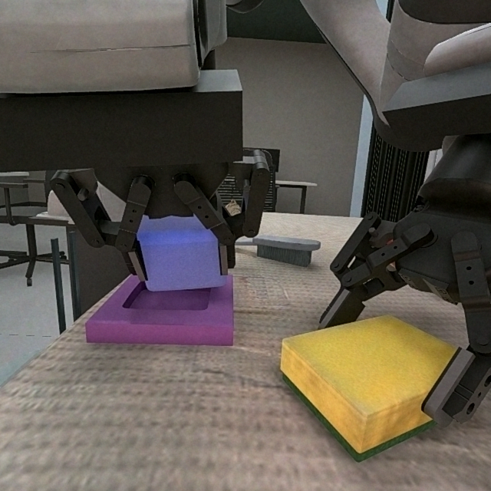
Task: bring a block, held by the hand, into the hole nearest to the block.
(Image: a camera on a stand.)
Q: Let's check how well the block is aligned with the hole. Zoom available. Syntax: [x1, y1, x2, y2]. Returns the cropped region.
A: [90, 120, 310, 340]
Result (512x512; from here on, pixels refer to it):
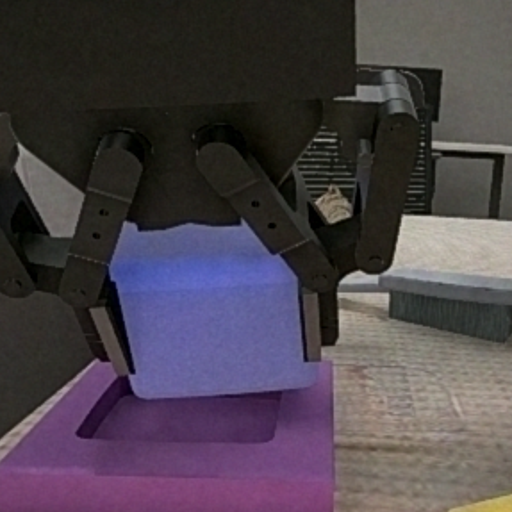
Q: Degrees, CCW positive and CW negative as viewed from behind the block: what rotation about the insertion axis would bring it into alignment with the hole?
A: -2°
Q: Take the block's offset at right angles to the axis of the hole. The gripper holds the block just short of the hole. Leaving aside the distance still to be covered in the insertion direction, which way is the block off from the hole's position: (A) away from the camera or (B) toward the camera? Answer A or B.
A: A
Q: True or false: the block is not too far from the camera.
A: False
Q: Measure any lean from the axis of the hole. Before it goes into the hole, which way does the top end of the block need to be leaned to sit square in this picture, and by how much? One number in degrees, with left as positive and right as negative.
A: -7°
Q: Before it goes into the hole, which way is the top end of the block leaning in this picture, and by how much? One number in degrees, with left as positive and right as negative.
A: 7°
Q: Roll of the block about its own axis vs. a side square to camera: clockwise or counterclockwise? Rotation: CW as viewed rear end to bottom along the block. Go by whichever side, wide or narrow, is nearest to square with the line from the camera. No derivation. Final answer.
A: Clockwise
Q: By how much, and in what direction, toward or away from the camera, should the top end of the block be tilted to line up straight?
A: 11° away from the camera
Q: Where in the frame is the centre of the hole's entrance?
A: (189, 402)
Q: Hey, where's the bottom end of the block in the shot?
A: (232, 351)
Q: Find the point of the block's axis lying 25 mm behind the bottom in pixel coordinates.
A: (226, 297)
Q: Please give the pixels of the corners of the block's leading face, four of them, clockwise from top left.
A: (163, 318), (314, 309), (317, 390), (130, 403)
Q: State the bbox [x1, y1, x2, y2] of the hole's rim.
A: [65, 368, 285, 445]
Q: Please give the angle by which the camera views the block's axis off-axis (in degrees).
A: 61
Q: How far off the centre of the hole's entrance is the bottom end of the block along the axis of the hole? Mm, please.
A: 18.4 mm
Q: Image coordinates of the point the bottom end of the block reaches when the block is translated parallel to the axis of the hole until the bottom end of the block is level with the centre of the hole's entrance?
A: (232, 392)
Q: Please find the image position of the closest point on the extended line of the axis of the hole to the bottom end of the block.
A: (189, 359)
